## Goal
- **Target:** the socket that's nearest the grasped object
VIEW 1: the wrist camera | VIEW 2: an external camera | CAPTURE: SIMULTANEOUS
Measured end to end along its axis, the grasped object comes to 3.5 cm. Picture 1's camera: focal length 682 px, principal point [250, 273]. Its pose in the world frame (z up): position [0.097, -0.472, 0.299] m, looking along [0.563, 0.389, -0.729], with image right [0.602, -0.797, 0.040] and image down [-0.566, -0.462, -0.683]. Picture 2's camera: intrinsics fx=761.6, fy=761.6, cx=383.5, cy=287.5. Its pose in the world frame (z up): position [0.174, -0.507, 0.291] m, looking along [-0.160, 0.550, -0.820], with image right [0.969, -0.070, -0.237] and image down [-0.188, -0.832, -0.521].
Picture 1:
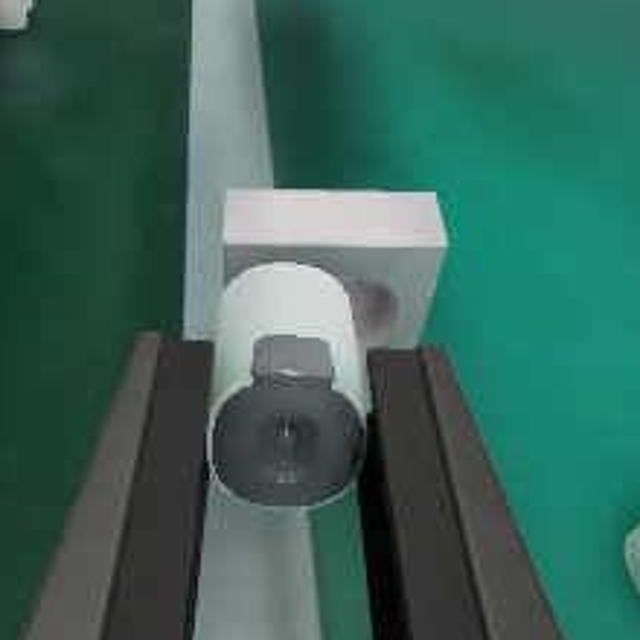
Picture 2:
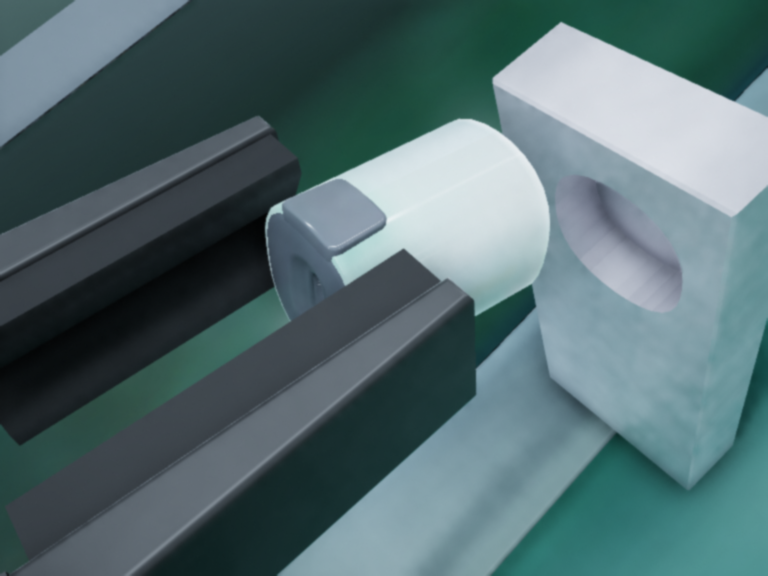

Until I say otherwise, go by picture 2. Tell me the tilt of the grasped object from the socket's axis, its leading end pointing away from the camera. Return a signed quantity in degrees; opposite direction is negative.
16
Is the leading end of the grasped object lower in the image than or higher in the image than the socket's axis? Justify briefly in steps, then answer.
Leading end at [487, 206], socket at [615, 245]
Gap along the axis ≈ 15.0 mm
Pushed straight in, it lands at [551, 151]
Its miss has a component of 112.8 px up in the image
Scale that way ≈ 5.82 px/mm
Offset = 112.8 / 5.82 = 19.4 mm
So: Higher
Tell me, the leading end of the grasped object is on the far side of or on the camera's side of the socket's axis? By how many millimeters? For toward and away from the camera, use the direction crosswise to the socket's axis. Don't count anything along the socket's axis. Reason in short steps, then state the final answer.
Picture 2: leading end at [487, 206], socket at [615, 245]
Picture 1: leading end at [283, 327], socket at [336, 319]
Let g be the gap along the axis, d the offset away from picture 2's camera, and s the offset downward in picture 2
s ≈ -19.4 mm
In picture 2 it looks 10.0 mm out along the axis: 0.9 g + 0.43 d + 0.03 s = 10.0
In picture 1 it looks -11.0 mm across the axis (right is positive): -0.63 d + 0.78 s = -11.0
Solving: g = 14.9 mm, d = -6.6 mm
So: Camera's side, 6.6 mm
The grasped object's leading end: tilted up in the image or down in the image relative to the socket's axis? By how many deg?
Down, 10°
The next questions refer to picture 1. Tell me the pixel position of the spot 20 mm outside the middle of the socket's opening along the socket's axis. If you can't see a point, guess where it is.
[343, 391]
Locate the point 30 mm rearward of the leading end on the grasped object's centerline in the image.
[286, 426]
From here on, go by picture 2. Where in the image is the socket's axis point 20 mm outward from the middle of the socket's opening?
[534, 319]
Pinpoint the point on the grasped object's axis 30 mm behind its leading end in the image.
[339, 284]
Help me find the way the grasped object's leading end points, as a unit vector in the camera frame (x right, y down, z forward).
[0.79, -0.43, 0.43]
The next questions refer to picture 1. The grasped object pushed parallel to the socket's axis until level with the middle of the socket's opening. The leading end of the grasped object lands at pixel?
[282, 273]
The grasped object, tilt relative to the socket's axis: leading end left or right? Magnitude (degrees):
Left, 1°
